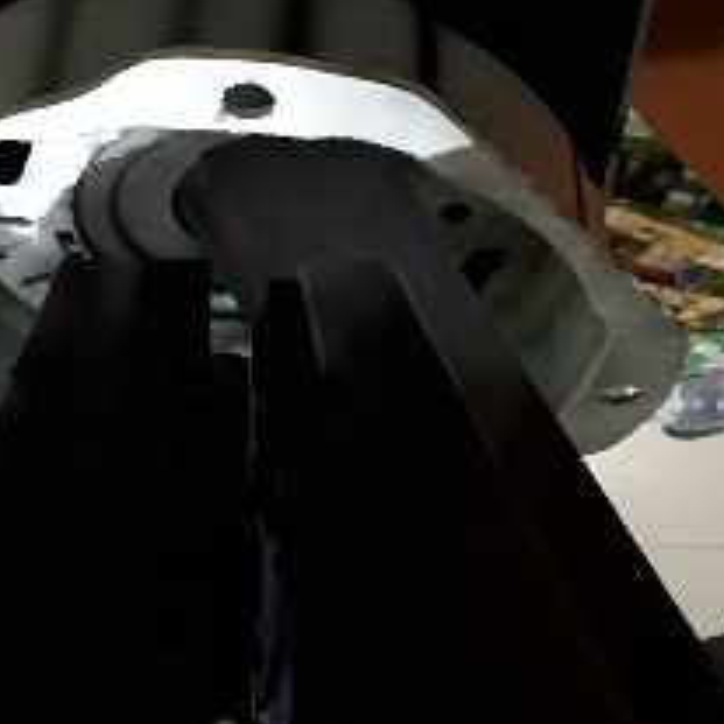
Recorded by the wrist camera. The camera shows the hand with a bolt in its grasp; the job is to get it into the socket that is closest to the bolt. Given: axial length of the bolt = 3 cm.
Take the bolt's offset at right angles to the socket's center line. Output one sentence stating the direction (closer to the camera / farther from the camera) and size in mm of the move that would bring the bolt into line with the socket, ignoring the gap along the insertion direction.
Move it 1.9 mm farther from the camera.

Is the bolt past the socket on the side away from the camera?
No

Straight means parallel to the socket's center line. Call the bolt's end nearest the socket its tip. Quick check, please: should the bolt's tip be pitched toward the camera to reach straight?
Yes

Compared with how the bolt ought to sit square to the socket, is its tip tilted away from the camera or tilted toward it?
Away from the camera

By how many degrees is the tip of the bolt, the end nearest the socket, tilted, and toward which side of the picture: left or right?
4.4° to the left

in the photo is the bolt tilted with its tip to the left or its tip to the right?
left
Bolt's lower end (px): (222, 362)
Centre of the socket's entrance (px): (248, 101)
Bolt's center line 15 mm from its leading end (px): (222, 547)
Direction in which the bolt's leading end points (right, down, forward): [0.02, -0.87, 0.49]
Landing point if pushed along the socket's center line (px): (247, 85)
